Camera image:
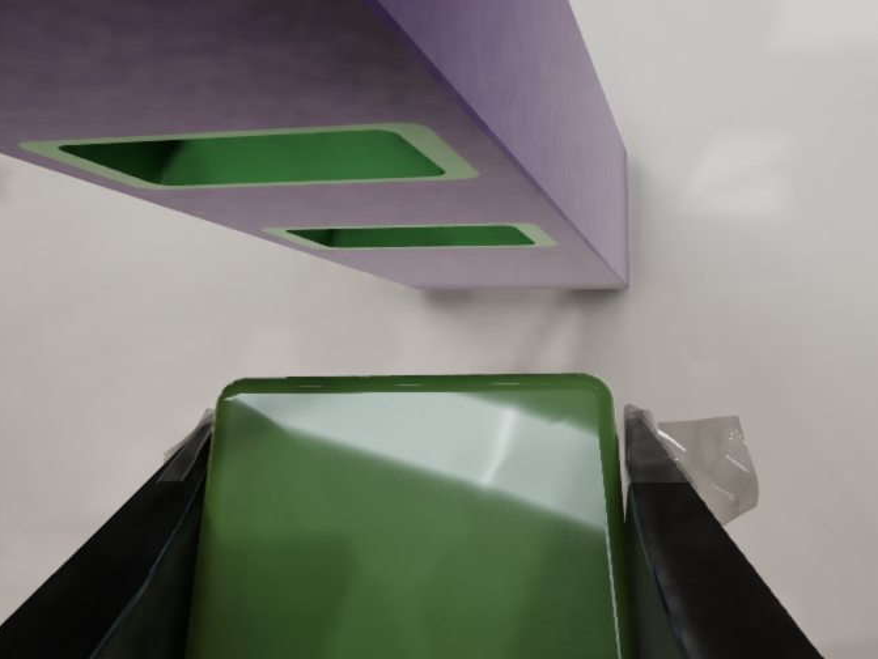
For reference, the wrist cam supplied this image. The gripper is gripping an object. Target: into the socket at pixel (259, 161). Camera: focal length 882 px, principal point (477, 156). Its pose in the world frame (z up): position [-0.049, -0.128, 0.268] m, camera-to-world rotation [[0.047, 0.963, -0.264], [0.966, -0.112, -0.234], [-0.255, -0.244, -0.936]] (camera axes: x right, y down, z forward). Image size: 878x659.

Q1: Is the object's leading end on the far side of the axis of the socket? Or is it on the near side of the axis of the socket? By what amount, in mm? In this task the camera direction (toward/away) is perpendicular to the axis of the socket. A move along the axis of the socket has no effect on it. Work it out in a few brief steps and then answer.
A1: Leading end at (421, 391), socket at (259, 161)
Gap along the axis ≈ 28.9 mm
Pushed straight in, it lands at (430, 159)
Its miss has a component of 12.8 px to the near side
Scale that way ≈ 1.81 px/mm
Offset = 12.8 / 1.81 = 7.1 mm
Answer: Near side, 7.1 mm
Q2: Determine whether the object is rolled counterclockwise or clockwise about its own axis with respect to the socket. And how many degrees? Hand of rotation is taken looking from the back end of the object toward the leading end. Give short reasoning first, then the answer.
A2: Across its leading end, its midline runs from (243, 394) to (599, 389)
Matched to the socket, that would run from (258, 402) to (598, 379)
So it's rolled about 14° clockwise
Answer: Clockwise, 14°
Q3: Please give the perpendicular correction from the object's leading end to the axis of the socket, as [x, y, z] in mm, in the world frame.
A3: [-1.7, -22.9, 2.5]
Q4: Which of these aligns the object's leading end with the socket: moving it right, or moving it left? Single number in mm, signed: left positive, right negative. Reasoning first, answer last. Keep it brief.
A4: Leading end at (421, 391), socket at (259, 161)
Gap along the axis ≈ 28.9 mm
Pushed straight in, it lands at (430, 159)
Its miss has a component of 170.5 px right
Scale that way ≈ 7.75 px/mm
Offset = 170.5 / 7.75 = 22.0 mm
Answer: +22.0
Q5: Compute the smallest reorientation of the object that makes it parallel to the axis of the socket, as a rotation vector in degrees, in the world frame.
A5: [1, 12, -5]
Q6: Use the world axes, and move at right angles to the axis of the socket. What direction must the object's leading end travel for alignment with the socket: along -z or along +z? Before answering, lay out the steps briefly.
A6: Move right ≈ -22.0 mm, along [0.07, 0.91, -0.41]
Move to the far side ≈ 7.1 mm, along [-0.03, -0.41, -0.91]
z: -22.0 × -0.41 + 7.1 × -0.91 = 2.6 mm
Answer: +z
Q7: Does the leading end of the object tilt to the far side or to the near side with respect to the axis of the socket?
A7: Far side
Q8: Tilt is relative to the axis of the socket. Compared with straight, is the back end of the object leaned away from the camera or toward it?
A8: Toward the camera
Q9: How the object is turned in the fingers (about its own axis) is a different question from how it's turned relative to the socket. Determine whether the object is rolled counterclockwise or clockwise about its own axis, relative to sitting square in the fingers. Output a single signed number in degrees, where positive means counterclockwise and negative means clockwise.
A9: -2
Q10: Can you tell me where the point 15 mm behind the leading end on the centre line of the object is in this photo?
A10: (418, 526)
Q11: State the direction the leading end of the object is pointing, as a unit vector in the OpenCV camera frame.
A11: [-0.01, -0.89, 0.45]
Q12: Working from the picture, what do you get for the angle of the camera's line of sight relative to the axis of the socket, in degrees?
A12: 77°
